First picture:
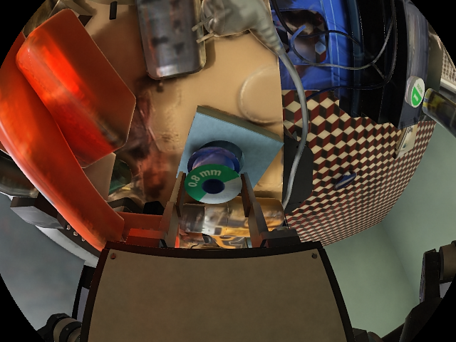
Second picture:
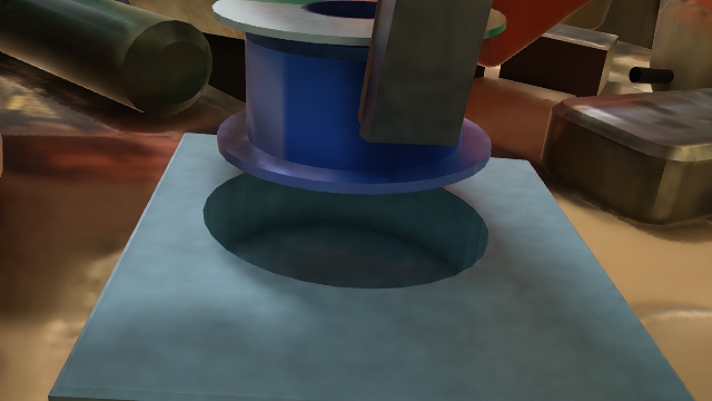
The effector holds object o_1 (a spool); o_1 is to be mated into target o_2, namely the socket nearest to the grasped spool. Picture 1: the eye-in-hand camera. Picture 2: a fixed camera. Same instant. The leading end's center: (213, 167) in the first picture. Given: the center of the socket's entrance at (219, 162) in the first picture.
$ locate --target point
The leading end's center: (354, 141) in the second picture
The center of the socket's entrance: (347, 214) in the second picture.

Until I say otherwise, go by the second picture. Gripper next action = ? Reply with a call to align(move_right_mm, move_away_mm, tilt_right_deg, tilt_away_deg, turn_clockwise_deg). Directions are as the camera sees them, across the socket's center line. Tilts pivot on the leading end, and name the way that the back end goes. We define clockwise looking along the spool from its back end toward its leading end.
align(0.2, -7.6, 3, 0, 0)
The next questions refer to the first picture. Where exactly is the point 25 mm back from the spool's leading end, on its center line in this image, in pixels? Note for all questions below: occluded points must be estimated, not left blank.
(213, 185)
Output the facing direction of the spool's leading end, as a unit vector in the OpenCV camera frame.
[-0.05, -0.69, 0.72]
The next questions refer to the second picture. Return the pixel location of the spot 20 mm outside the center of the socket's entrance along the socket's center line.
(357, 122)
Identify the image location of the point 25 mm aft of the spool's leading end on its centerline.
(359, 20)
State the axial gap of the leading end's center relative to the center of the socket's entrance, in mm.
13.4 mm
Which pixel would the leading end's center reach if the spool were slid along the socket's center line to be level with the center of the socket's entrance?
(348, 199)
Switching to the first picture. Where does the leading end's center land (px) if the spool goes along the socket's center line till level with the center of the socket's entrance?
(213, 160)
